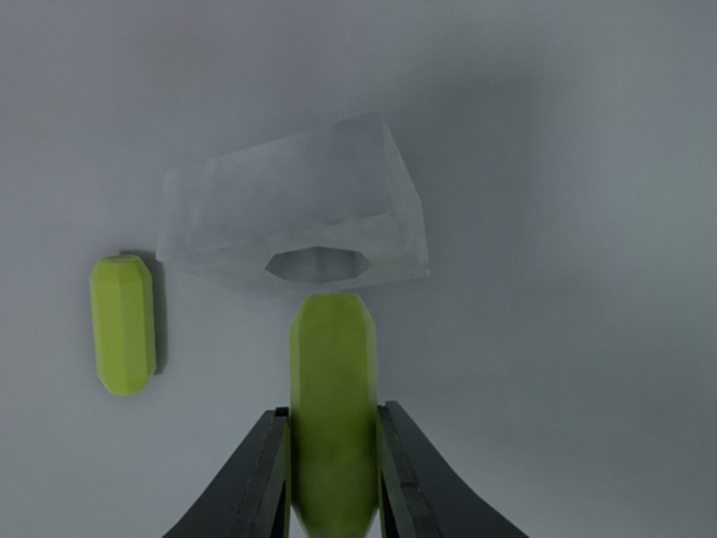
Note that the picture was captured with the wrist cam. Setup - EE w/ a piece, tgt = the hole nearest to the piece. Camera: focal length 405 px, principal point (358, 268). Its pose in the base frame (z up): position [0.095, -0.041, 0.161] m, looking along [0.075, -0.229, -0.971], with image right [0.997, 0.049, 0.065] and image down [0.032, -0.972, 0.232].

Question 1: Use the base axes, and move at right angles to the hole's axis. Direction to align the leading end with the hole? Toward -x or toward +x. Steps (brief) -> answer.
Move to the right ≈ -2.7 mm, along [1.00, 0.06, -0.02]
Move further from the camera ≈ -4.5 mm, along [0.01, -0.54, -0.84]
x: -2.7 × 1.0 + -4.5 × 0.01 = -2.7 mm
Final answer: -x
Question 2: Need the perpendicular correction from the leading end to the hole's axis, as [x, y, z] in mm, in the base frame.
[-2.7, 2.3, 3.8]
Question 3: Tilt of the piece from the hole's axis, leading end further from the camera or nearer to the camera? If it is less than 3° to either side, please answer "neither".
nearer
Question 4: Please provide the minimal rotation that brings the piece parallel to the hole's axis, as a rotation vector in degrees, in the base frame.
[-11, 0, 1]
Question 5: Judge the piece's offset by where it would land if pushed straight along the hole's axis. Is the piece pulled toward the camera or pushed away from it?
pushed
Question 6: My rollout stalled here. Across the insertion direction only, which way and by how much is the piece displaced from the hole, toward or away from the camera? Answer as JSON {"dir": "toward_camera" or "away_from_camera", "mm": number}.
{"dir": "away_from_camera", "mm": 4.5}
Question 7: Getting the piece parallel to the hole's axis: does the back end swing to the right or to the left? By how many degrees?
1° right
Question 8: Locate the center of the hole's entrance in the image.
(319, 267)
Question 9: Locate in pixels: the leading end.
(331, 296)
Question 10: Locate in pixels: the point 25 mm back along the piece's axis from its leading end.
(334, 406)
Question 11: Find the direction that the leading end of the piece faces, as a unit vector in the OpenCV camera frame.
[-0.03, -0.99, 0.14]
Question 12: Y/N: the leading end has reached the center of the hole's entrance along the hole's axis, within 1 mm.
no
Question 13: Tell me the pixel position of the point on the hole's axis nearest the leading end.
(319, 291)
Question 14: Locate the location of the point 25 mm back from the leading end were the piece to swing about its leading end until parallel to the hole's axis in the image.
(336, 408)
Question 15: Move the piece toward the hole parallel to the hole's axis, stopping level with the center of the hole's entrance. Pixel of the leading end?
(330, 273)
